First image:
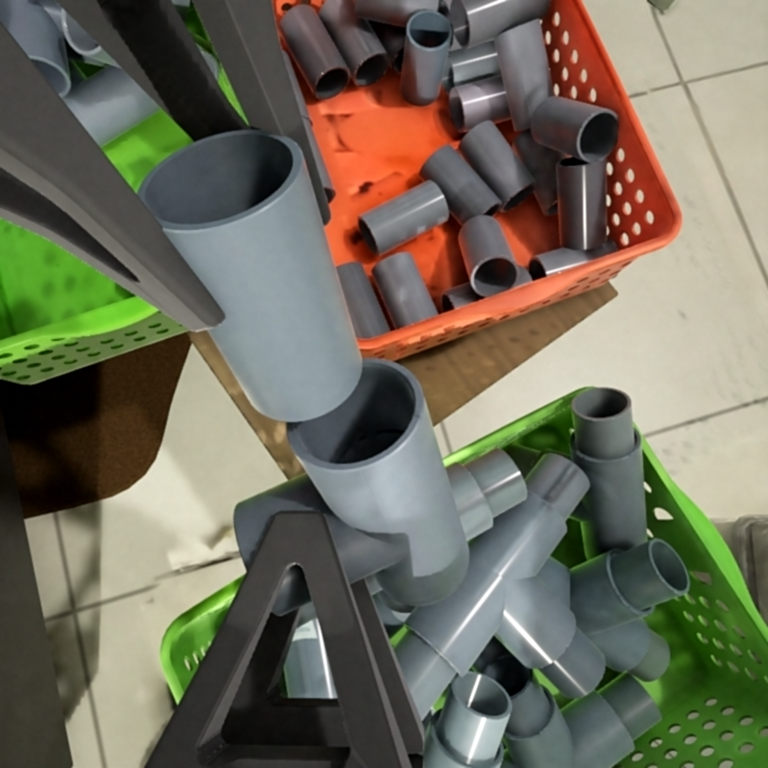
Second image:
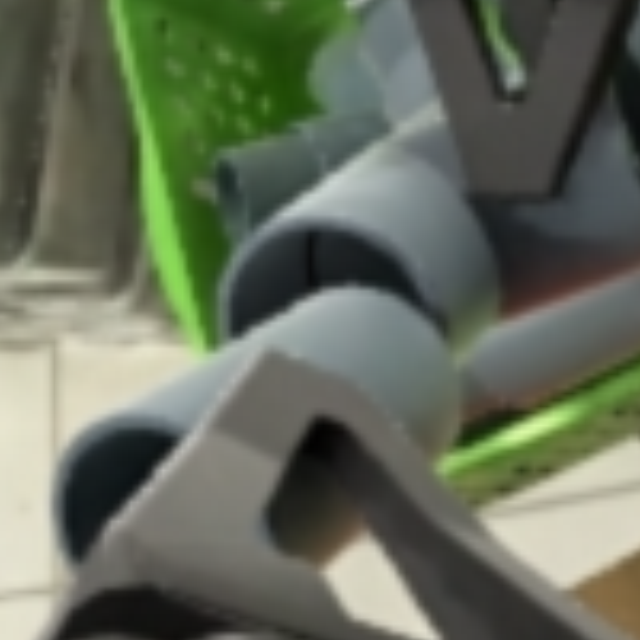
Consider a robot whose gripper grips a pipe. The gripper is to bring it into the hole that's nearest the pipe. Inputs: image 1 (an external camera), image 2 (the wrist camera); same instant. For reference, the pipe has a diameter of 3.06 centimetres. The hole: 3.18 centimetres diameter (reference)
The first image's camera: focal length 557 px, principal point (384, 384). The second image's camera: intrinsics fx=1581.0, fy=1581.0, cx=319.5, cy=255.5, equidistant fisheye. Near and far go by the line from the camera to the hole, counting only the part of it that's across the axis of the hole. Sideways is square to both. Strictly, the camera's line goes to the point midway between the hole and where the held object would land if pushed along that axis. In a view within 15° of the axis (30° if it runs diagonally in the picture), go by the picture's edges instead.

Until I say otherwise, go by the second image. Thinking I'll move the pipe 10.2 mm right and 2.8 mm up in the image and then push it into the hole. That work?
Not yet. That move goes the wrong way. Tilt the pipe's rear end 5 degrees right and 3 degrees down in the image, pivoting on its leading end. Shift the pipe 10.2 mm left and 2.8 mm up in the image. Then push it straight in.

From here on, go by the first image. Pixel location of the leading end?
(303, 372)

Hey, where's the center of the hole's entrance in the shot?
(353, 409)

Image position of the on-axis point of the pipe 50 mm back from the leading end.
(231, 206)

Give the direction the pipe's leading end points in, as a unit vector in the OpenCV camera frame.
[0.15, 0.60, 0.79]

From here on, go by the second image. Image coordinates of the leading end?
(364, 389)

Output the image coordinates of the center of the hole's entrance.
(329, 331)

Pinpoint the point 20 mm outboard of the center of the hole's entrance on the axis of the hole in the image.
(279, 379)

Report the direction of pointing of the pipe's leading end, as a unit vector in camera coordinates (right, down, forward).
[0.44, -0.23, 0.87]

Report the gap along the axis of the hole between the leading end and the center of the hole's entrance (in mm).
12.8 mm

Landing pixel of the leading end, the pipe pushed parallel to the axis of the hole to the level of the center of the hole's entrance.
(392, 357)

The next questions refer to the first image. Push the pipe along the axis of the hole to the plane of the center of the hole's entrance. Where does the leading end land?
(319, 402)

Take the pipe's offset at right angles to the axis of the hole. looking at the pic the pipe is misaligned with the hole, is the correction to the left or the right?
to the right

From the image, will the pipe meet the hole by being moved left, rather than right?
No
